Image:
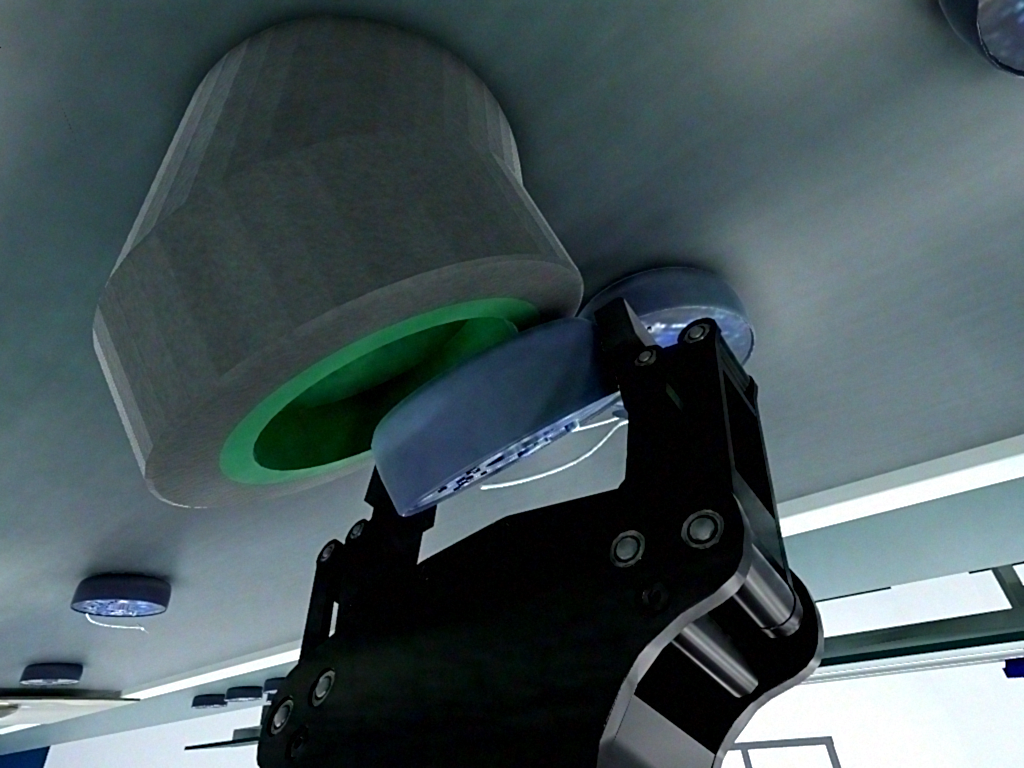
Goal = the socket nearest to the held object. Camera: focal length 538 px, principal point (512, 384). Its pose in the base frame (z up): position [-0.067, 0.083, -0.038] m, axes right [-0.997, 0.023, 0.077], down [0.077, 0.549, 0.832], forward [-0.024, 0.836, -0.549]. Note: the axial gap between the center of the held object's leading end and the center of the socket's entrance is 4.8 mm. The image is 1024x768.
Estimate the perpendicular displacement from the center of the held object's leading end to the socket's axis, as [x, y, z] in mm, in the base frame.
[18.8, -1.5, 9.6]

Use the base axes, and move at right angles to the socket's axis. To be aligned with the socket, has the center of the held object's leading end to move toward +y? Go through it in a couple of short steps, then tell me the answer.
Move to the right ≈ -20.6 mm, along [-0.91, -0.14, -0.40]
Move further from the camera ≈ -4.6 mm, along [-0.01, 0.95, -0.31]
y: -20.6 × -0.14 + -4.6 × 0.95 = -1.5 mm
Final answer: No

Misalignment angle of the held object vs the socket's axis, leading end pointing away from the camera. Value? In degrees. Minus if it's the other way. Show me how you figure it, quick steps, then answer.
Leading end at (483, 381)
20 mm back along its center line: (521, 450)
If it were straight, that would be at (522, 450)
The difference has a component of 0.6 px further from the camera
At about 0.57 px/mm, that's 0.6 / 0.57 = 1.1 mm
Its tail end leans asin(1.1 / 20) = 3° that way, so its leading end points nearer to the camera
Final answer: -3

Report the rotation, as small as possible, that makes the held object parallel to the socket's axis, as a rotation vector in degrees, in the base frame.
[3, 0, 1]

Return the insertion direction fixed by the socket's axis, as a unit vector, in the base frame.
[0.42, -0.28, -0.86]

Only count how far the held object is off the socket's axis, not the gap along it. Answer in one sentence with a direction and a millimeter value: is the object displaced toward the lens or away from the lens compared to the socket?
It is displaced 4.6 mm away from the lens.

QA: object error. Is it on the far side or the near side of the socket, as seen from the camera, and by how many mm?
Far side, 4.6 mm

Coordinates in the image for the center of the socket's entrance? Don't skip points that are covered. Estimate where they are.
(397, 400)

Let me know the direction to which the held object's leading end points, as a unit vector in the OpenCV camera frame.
[-0.48, -0.86, 0.18]

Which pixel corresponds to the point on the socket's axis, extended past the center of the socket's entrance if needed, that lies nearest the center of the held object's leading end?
(406, 417)

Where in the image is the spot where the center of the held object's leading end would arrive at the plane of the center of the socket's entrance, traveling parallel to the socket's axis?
(473, 365)

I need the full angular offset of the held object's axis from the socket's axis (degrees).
3 deg
